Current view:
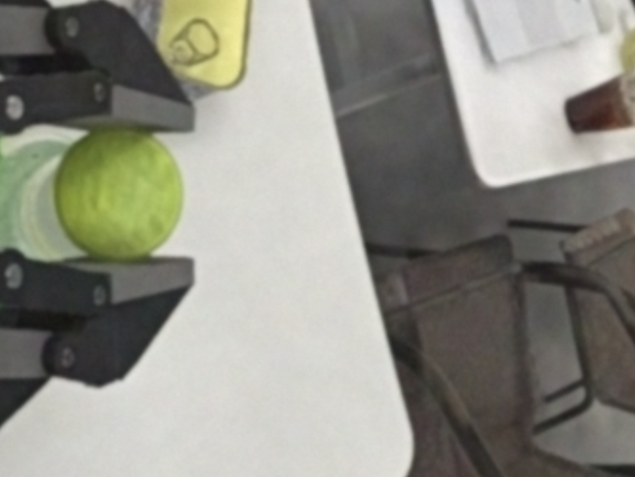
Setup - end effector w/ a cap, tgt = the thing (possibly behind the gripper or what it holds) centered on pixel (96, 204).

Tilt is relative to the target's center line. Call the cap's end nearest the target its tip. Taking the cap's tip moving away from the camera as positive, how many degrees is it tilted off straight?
20°
